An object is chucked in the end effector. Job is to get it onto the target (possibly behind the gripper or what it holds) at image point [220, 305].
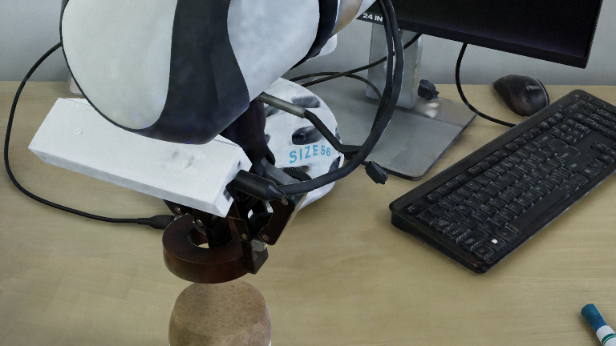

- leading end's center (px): (212, 255)
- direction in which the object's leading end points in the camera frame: [-0.02, 0.87, 0.49]
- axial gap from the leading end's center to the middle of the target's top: 62.8 mm
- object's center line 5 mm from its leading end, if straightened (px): (212, 250)
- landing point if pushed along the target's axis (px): (212, 315)
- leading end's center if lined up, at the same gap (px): (220, 245)
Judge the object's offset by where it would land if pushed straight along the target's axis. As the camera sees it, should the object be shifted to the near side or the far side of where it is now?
the far side
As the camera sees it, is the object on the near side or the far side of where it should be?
the near side
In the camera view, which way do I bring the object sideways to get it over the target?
To the right
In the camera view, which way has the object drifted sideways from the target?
To the left
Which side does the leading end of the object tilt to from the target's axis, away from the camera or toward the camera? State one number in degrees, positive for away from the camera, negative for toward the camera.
-4
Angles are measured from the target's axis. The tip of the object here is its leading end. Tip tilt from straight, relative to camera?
4° toward the camera.
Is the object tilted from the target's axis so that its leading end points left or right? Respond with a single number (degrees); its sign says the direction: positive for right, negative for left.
+2
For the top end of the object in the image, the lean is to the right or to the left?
left
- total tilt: 4 degrees
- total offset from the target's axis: 13.8 mm
